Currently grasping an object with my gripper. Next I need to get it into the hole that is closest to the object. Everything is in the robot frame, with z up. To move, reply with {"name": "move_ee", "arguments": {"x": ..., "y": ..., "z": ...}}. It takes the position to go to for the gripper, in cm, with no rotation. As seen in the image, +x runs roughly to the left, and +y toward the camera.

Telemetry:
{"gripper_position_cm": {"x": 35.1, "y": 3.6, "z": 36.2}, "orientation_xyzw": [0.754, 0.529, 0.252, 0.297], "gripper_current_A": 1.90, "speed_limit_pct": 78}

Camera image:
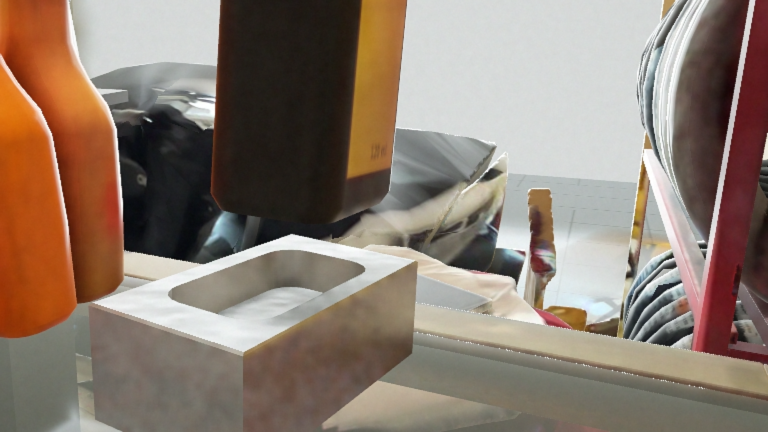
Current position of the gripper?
{"x": 35.1, "y": 3.6, "z": 36.2}
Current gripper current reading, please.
1.90 A
